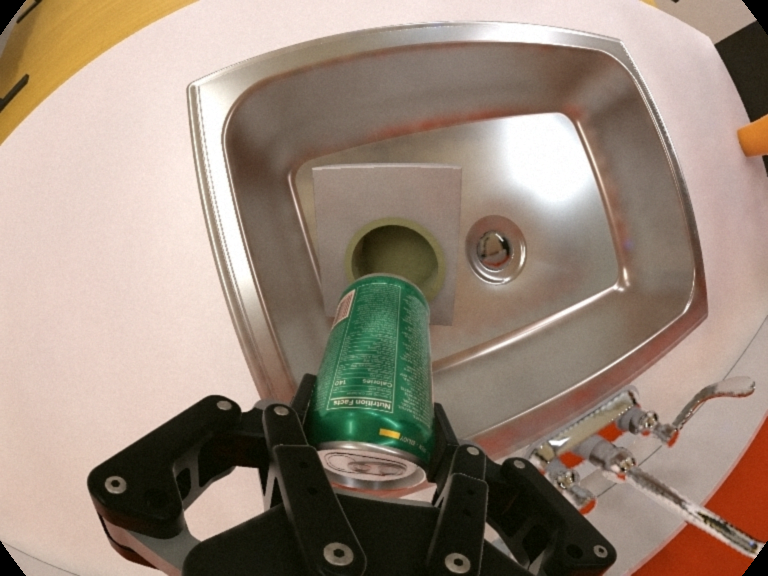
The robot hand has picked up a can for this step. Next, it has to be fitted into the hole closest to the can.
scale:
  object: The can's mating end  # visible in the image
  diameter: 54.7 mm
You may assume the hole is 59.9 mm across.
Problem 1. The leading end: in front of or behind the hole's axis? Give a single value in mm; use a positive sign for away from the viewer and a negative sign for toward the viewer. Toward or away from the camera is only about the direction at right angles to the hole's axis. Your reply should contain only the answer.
12.4

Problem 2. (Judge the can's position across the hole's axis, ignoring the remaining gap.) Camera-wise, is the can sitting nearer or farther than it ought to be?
farther

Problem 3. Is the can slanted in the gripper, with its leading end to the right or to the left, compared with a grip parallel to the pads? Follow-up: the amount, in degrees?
0°

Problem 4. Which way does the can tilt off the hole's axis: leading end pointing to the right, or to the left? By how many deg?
Left, 9°

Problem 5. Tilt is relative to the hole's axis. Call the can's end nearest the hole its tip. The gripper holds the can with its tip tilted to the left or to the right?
The tip is tilted to the left.

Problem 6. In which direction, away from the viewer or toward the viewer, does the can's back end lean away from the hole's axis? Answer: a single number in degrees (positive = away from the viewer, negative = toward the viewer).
10

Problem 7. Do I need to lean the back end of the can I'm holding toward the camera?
Yes.

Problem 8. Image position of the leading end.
(384, 307)

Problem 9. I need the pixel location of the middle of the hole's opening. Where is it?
(393, 267)

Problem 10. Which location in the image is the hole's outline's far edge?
(380, 303)

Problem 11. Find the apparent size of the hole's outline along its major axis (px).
88 px

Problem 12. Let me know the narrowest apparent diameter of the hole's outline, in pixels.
80 px

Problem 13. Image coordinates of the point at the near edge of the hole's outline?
(409, 228)

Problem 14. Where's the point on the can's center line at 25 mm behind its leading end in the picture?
(380, 337)

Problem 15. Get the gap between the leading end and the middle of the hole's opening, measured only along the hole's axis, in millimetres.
33.5 mm

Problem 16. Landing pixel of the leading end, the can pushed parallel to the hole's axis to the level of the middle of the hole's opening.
(392, 284)
